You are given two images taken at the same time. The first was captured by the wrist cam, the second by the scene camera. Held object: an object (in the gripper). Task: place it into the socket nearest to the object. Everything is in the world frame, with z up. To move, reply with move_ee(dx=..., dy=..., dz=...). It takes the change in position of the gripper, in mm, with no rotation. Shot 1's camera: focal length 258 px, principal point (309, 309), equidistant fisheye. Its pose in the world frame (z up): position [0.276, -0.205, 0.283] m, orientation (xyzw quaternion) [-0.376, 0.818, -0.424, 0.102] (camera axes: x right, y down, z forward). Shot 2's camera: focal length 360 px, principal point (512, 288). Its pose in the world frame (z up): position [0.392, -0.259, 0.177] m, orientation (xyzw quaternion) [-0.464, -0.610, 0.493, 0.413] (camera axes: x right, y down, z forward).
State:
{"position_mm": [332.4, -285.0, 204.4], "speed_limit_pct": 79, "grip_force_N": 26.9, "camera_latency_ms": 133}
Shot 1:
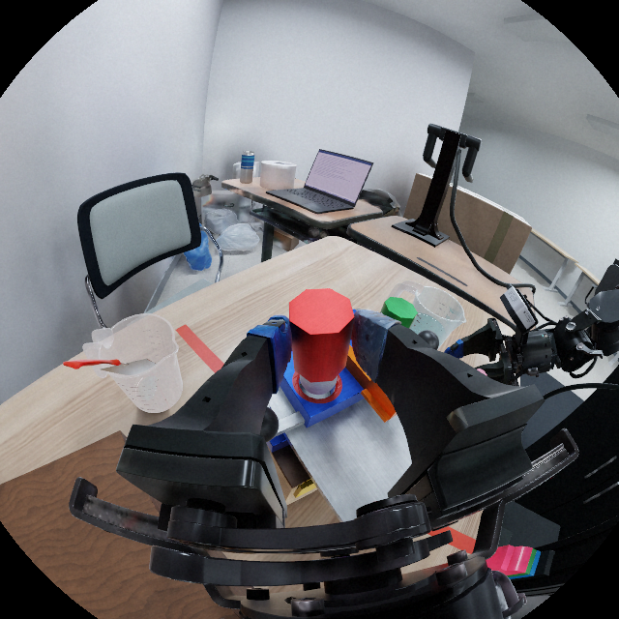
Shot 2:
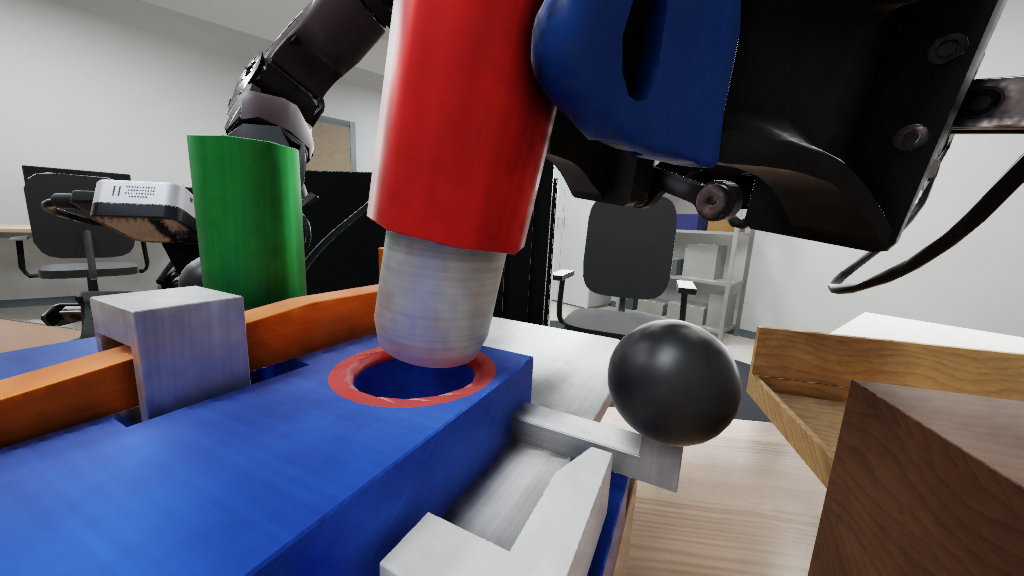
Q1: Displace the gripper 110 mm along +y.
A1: move_ee(dx=0.0, dy=110.0, dz=0.0)
